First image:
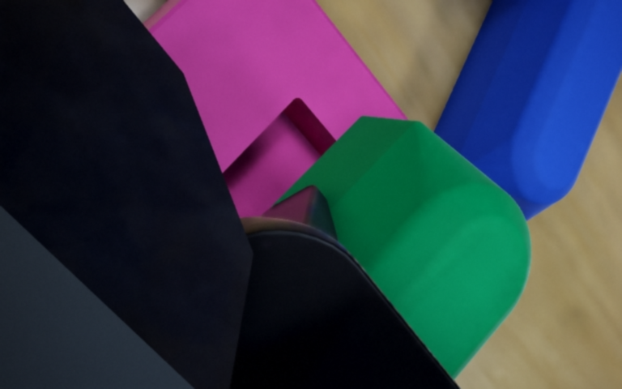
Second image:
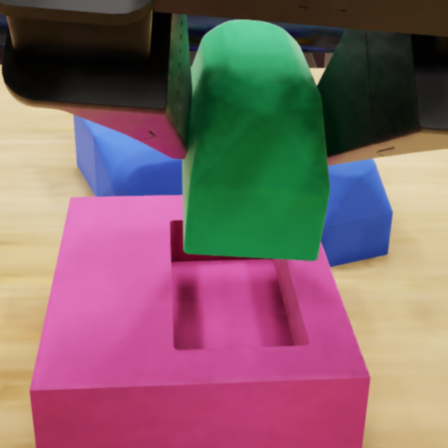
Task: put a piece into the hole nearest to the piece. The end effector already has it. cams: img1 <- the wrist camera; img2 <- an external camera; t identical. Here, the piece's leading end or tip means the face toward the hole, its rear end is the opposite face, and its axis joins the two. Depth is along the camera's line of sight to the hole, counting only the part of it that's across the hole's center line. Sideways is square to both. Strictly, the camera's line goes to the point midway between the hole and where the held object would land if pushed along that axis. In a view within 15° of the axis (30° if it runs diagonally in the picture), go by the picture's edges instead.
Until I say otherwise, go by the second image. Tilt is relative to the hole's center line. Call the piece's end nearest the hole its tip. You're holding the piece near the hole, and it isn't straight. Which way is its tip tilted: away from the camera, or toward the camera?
away

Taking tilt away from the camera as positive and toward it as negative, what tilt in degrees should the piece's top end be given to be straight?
+2°

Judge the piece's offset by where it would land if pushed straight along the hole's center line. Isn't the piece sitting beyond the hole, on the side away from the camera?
No

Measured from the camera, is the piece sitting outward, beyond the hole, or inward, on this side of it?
Inward

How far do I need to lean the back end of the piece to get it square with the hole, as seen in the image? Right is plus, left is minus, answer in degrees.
-5°

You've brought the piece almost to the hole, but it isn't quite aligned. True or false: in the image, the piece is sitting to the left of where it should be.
False

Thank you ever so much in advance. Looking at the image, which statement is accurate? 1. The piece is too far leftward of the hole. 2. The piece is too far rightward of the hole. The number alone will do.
2
